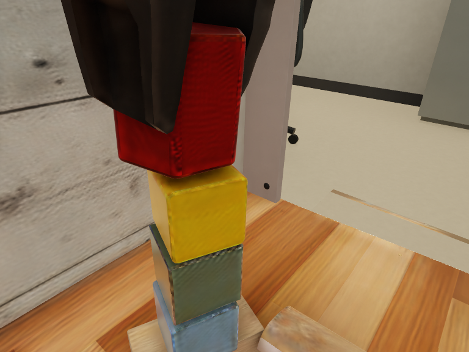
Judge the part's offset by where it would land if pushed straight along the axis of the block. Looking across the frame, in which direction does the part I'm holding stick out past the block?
To the left.

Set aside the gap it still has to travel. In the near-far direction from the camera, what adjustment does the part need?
Move it nearer the camera.

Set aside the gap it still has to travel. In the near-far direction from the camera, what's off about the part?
It's too far from the camera.

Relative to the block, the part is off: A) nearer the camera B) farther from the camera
B

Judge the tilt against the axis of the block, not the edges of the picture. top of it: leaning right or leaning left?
right

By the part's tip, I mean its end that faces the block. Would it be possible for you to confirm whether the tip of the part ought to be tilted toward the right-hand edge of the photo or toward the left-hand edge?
It ought to be tilted toward the right-hand edge.

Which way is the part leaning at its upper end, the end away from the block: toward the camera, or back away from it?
Toward the camera
